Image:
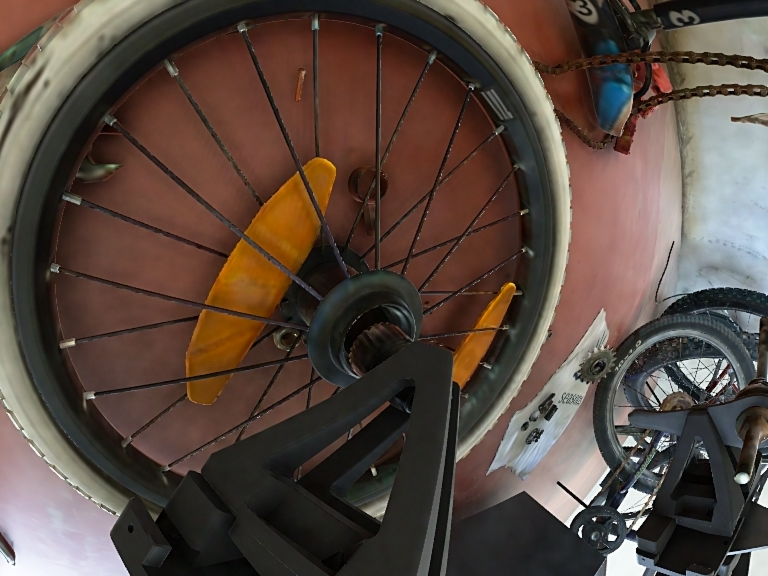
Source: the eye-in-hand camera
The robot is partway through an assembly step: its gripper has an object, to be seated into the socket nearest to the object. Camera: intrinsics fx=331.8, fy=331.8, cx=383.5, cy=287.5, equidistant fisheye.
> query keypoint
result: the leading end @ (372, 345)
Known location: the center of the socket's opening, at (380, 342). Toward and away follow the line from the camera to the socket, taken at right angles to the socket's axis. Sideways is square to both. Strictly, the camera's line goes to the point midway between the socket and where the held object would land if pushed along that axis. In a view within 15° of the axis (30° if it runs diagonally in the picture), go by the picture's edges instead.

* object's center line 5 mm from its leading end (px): (379, 352)
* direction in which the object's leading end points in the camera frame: [-0.60, -0.45, 0.66]
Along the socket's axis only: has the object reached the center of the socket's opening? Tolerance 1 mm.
no
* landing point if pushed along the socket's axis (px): (362, 336)
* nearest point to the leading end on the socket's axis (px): (389, 351)
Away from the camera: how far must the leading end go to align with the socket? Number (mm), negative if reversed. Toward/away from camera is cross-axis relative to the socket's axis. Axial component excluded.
9.4
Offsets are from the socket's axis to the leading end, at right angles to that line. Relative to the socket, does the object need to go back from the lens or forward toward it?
Back from the lens, 9.4 mm.
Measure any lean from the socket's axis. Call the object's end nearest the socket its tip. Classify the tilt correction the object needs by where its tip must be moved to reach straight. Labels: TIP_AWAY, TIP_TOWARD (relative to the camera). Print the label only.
TIP_AWAY
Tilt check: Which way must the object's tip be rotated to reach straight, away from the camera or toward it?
The tip must be rotated 11° away from the camera.
